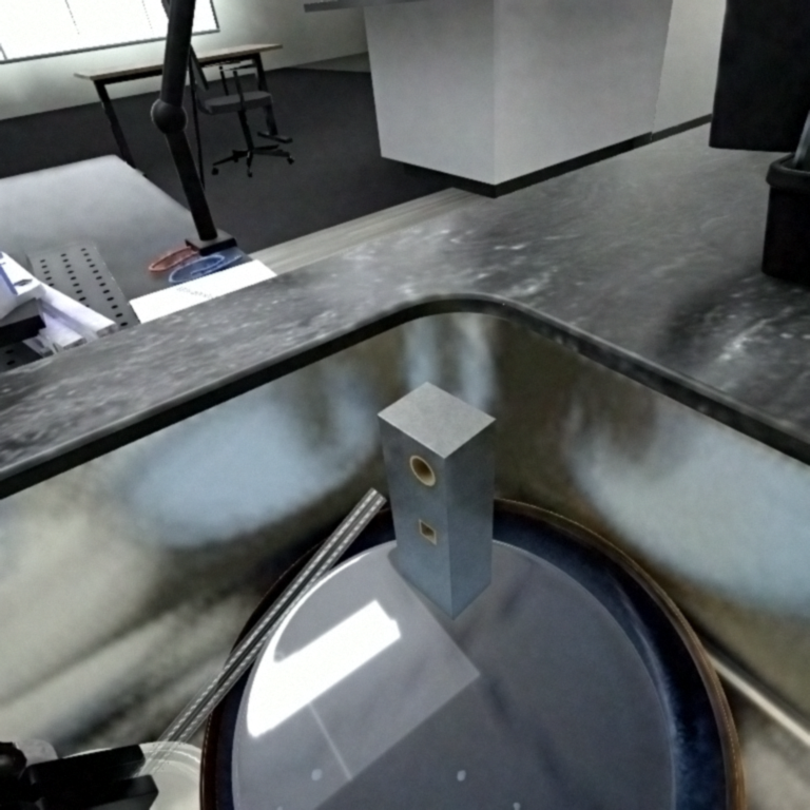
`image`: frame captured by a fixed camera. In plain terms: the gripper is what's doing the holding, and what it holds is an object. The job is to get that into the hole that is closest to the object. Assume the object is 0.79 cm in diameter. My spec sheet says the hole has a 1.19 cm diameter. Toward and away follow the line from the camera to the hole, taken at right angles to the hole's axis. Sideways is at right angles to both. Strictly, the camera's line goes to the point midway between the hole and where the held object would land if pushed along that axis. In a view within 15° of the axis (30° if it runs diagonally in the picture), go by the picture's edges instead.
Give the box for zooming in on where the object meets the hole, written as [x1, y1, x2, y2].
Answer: [320, 420, 450, 550]
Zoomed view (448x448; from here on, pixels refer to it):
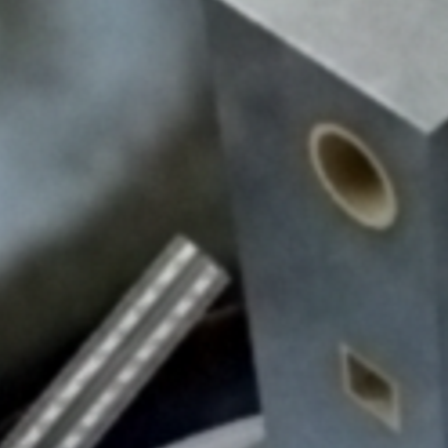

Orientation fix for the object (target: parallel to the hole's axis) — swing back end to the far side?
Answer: no

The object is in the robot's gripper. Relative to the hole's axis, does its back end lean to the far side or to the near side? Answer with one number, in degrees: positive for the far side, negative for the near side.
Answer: 18

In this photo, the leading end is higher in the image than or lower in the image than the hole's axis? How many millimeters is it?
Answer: higher, 2.9 mm

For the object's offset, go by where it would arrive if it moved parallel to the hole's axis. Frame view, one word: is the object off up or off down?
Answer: up

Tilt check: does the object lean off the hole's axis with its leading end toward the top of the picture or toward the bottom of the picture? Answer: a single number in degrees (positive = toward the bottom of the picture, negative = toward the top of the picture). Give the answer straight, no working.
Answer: -13

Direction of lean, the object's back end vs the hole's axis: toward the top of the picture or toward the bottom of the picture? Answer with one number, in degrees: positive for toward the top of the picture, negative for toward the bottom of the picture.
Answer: -13

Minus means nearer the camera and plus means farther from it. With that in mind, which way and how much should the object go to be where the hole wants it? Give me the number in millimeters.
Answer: -6.7 mm

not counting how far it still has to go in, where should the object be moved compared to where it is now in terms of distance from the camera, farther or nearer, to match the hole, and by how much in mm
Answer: nearer, 6.7 mm

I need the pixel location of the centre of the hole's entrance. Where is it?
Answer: (352, 176)

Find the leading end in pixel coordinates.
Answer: (204, 255)

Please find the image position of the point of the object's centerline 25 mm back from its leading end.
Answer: (60, 429)

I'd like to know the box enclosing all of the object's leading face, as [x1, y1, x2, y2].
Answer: [178, 233, 231, 278]

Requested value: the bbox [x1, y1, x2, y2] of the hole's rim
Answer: [316, 132, 388, 219]

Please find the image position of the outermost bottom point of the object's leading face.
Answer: (230, 278)

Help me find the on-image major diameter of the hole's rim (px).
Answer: 103 px

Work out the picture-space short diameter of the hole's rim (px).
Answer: 47 px

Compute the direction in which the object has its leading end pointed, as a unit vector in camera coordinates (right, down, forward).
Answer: [0.64, -0.73, 0.23]

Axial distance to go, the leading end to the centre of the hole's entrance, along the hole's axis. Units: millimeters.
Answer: 18.0 mm

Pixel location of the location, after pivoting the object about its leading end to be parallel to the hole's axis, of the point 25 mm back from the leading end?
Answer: (33, 385)

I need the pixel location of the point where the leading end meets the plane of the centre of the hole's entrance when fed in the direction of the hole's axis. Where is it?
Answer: (316, 171)
